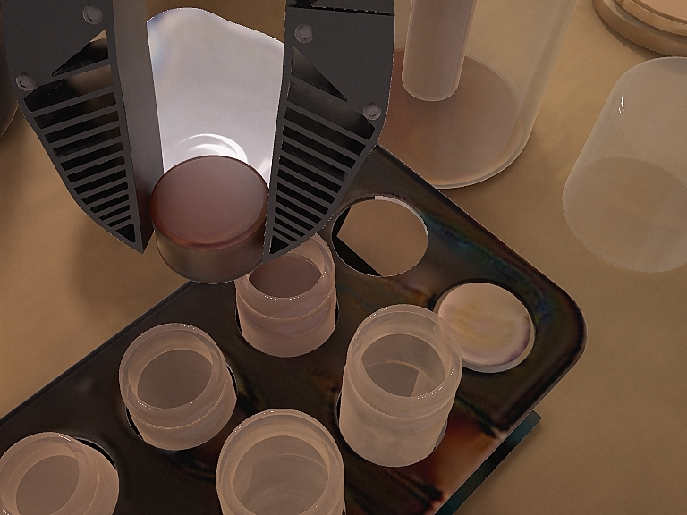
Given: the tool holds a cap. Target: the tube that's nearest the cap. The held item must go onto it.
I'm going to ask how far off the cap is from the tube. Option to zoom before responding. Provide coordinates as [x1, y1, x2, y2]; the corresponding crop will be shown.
[50, 100, 390, 440]
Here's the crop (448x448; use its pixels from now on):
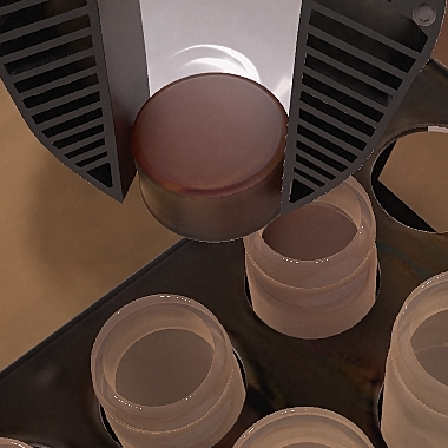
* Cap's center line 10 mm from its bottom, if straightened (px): [212, 147]
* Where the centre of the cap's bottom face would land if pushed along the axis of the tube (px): [221, 192]
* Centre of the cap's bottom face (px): [218, 176]
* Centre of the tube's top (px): [308, 212]
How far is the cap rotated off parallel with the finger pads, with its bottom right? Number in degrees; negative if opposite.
1
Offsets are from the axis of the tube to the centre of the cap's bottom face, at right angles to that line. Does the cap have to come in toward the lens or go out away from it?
in
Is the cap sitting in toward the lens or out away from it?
out
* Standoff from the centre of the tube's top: 6 mm
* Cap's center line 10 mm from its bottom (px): [213, 146]
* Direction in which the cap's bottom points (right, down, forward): [-0.05, 0.54, 0.84]
